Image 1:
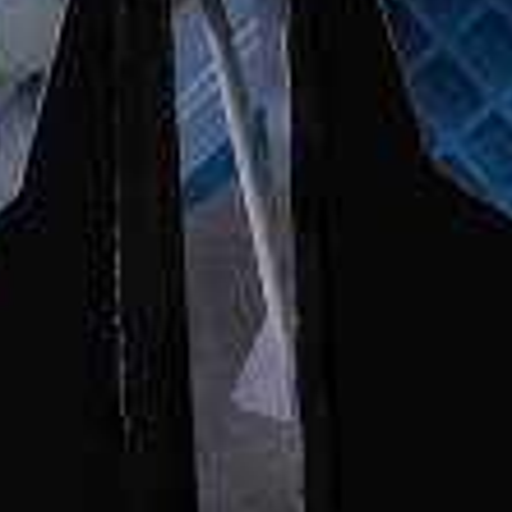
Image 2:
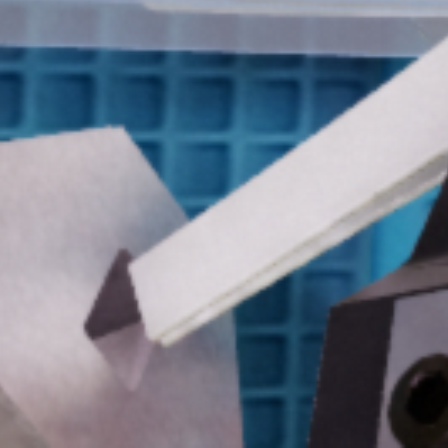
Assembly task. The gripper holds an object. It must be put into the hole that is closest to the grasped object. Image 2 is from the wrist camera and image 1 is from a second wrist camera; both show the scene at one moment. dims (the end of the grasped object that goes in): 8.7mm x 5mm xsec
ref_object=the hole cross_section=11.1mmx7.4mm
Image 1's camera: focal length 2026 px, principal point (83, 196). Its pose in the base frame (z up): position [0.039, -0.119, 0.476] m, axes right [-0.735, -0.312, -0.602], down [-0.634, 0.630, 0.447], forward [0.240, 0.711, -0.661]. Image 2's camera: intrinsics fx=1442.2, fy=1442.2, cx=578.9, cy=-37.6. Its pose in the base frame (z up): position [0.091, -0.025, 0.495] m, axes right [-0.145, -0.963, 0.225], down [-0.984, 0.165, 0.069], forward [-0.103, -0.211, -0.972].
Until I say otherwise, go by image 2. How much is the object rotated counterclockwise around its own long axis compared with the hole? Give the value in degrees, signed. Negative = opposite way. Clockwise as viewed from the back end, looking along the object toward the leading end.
33
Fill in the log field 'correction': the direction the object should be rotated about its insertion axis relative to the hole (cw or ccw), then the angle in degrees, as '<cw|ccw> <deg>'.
cw 33
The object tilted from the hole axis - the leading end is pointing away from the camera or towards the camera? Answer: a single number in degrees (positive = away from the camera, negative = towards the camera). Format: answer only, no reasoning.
-5
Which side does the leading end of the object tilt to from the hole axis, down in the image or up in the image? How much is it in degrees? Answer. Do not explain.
Down, 10 deg
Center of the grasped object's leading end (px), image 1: (296, 339)
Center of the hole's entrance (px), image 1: (301, 356)
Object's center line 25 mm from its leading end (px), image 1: (257, 83)
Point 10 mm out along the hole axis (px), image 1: (293, 284)
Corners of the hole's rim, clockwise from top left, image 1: (279, 284), (372, 309), (324, 432), (228, 404)
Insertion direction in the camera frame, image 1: [0.14, 0.57, 0.81]
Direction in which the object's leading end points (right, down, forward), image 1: [0.17, 0.72, 0.67]
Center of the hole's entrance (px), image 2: (127, 316)
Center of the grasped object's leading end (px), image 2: (148, 304)
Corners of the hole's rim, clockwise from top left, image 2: (122, 243), (169, 306), (133, 395), (81, 328)
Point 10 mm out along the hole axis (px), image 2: (230, 275)
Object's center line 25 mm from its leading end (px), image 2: (398, 142)
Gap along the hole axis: 0.22 cm
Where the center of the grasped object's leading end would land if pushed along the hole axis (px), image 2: (126, 313)
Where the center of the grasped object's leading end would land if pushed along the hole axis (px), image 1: (298, 354)
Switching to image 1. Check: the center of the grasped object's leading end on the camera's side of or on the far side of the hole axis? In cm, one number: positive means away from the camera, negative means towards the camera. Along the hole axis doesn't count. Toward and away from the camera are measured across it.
0.02
